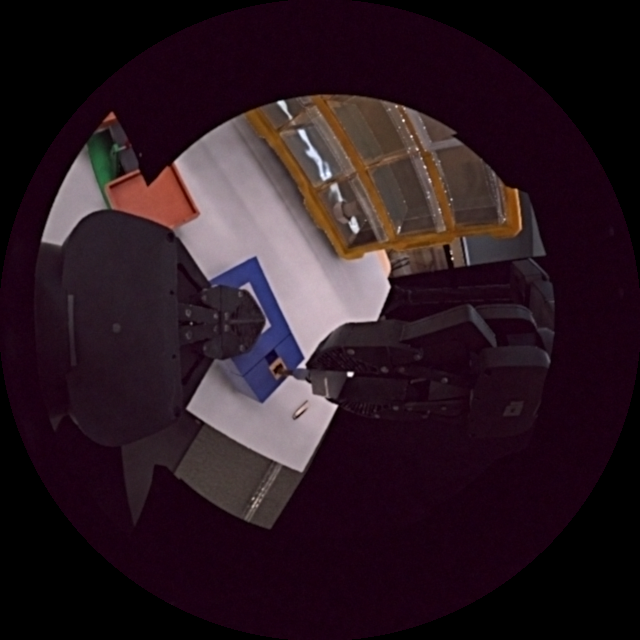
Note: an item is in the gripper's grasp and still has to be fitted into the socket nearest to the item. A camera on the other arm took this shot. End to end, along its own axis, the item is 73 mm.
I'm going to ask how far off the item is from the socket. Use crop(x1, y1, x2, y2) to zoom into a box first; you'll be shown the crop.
crop(240, 330, 340, 430)
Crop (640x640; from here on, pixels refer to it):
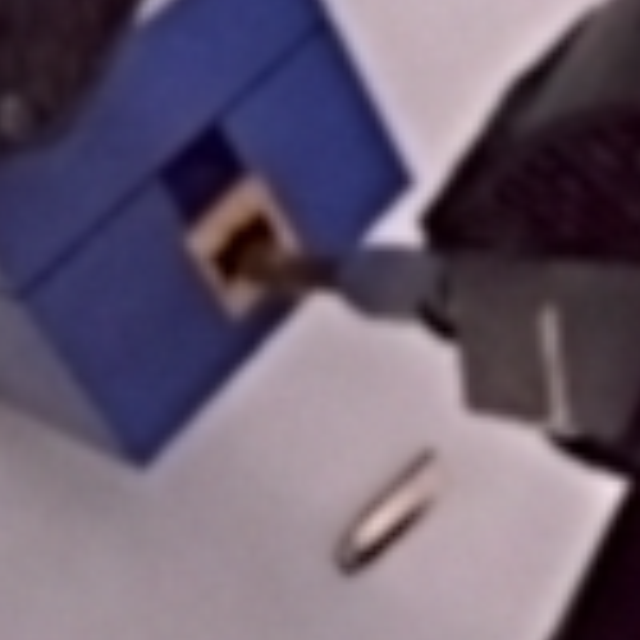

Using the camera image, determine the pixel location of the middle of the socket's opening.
(245, 246)

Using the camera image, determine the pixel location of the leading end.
(240, 265)

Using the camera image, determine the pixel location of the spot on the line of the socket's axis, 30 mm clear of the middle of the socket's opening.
(369, 274)

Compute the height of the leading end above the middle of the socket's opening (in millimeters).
2.7 mm

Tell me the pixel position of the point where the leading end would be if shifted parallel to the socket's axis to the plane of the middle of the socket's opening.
(230, 262)

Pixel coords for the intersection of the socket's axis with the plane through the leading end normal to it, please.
(256, 249)

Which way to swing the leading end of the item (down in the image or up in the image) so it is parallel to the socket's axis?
up

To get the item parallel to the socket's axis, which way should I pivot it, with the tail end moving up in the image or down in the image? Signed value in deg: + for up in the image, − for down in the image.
-5

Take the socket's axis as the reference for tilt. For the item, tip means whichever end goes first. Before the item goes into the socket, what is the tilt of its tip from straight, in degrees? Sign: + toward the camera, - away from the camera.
+4°

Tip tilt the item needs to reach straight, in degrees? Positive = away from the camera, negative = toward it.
+4°

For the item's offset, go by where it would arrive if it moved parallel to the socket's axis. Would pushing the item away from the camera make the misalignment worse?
No
